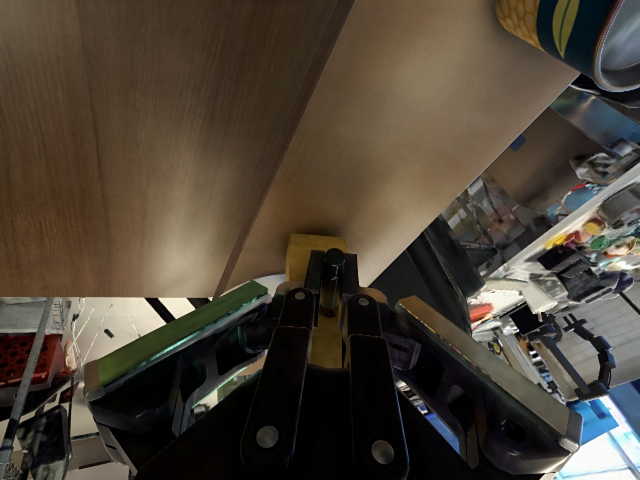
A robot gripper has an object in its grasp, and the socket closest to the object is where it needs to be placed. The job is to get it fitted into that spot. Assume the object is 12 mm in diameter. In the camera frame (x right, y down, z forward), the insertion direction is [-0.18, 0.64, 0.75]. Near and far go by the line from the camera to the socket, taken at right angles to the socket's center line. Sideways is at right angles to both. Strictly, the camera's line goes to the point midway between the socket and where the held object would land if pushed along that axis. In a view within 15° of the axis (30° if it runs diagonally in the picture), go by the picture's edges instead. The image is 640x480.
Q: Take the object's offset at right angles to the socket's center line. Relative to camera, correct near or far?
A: Near

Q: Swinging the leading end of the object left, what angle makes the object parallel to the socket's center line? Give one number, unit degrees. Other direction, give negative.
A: 6

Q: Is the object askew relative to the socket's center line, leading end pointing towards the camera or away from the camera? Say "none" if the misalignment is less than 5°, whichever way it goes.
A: Away

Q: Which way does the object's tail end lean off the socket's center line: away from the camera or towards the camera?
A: Towards

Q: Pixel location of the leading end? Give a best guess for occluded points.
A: (329, 299)

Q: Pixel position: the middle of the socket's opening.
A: (328, 306)

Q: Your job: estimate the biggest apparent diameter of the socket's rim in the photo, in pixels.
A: 25 px

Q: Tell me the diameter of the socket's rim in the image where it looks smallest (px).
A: 22 px

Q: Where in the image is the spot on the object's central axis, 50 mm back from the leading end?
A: (334, 260)

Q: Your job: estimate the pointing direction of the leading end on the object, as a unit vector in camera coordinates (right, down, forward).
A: [-0.02, 0.53, 0.85]

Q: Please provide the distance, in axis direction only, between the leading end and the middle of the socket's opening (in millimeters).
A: 3 mm

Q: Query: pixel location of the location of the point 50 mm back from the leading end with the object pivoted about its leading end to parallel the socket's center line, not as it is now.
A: (350, 248)

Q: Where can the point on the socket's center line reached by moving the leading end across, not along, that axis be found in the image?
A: (329, 304)

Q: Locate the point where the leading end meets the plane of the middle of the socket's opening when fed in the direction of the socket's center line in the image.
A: (328, 302)
